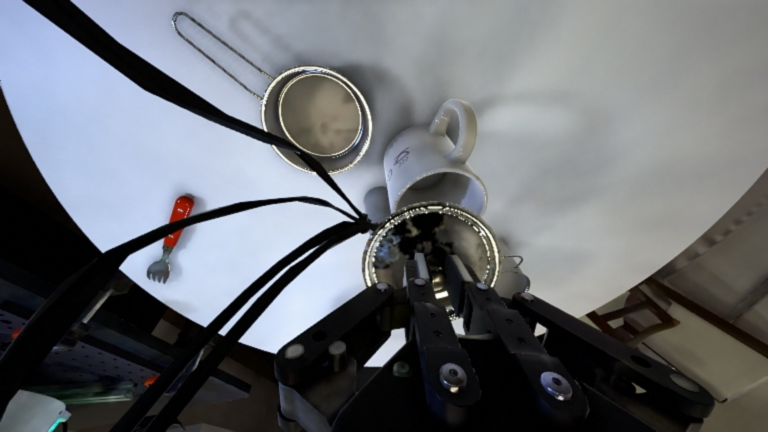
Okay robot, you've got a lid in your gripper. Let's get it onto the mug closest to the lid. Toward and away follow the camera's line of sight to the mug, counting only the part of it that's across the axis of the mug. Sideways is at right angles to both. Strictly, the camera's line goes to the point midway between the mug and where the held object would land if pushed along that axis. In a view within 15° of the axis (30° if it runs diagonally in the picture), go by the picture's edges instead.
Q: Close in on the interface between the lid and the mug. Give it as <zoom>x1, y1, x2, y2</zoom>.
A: <zoom>270, 140, 510, 380</zoom>
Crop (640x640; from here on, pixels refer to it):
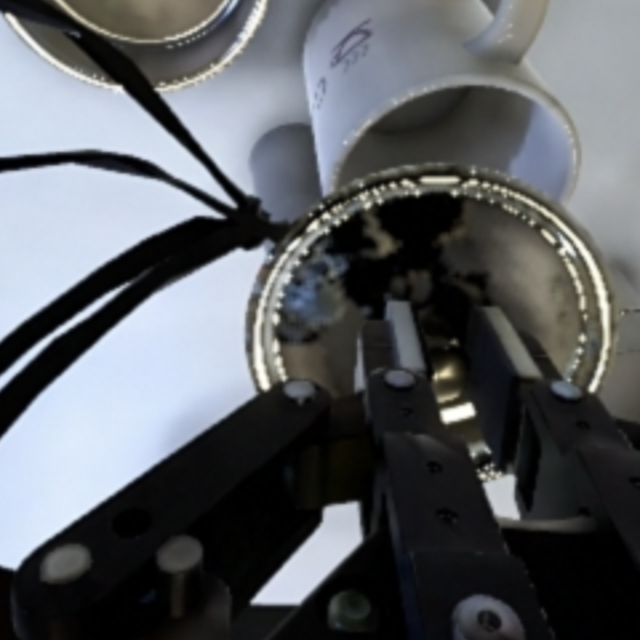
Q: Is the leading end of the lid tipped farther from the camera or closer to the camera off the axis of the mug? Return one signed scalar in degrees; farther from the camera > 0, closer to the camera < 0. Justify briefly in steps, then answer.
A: If it were straight, the lid would be seen about 52° from end-on
It's seen about 31° from end-on
Its rear end leans 52 - 31 = 21° closer to the camera, so its leading end points farther from the camera
Answer: 21
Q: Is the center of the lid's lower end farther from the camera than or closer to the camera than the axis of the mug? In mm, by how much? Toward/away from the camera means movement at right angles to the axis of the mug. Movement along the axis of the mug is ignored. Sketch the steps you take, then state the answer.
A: Leading end at (426, 337), mug at (452, 191)
Gap along the axis ≈ 49.0 mm
Pushed straight on, it lands at (393, 220)
Its miss has a component of 8.3 px farther from the camera
Scale that way ≈ 2.33 px/mm
Offset = 8.3 / 2.33 = 3.6 mm
Answer: Farther, 3.6 mm
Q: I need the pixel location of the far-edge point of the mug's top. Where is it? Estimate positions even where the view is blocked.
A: (478, 275)
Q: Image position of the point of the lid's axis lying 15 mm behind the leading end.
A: (435, 368)
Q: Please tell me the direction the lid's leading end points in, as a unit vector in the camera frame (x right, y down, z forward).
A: [0.03, -0.32, 0.95]
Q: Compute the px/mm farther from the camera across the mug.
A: 2.4
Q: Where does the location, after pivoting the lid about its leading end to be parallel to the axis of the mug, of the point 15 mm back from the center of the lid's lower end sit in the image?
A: (440, 383)
